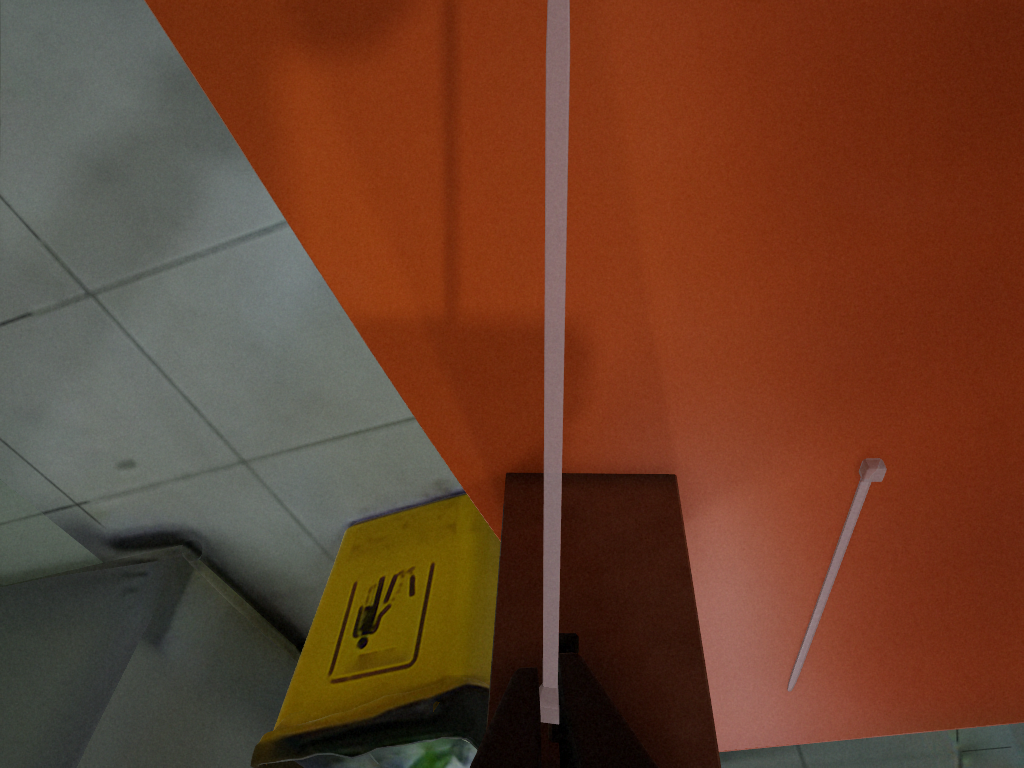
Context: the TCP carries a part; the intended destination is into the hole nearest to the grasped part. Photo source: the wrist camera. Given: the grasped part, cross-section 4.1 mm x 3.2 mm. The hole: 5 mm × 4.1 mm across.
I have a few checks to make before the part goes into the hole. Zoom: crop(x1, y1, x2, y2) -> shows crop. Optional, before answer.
crop(410, 518, 660, 768)
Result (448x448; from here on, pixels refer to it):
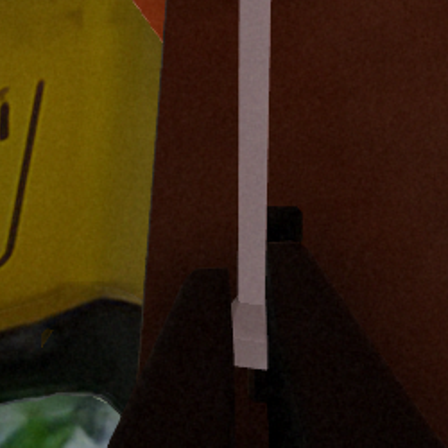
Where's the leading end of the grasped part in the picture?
[249, 355]
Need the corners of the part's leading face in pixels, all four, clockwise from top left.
[226, 335], [276, 341], [272, 375], [221, 369]
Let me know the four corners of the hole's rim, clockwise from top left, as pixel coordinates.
[248, 355], [304, 357], [305, 404], [247, 402]
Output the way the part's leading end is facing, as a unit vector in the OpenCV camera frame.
[0.02, 0.87, 0.49]
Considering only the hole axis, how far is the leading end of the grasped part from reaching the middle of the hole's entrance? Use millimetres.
11.3 mm
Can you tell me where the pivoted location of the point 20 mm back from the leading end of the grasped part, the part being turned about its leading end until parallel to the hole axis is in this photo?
[246, 227]
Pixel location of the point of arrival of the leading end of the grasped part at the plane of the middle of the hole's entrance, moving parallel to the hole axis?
[250, 414]
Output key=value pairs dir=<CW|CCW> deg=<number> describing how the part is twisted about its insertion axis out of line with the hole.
dir=CW deg=6
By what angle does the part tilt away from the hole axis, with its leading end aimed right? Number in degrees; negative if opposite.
-1
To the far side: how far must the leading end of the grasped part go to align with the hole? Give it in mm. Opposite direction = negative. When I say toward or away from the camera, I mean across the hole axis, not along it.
3.0
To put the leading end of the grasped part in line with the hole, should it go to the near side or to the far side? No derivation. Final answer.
far side
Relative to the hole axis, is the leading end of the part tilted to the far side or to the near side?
near side
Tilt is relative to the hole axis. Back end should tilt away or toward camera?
toward
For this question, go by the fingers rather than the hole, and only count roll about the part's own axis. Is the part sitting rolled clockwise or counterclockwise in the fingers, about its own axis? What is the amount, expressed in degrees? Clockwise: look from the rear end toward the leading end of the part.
9° clockwise
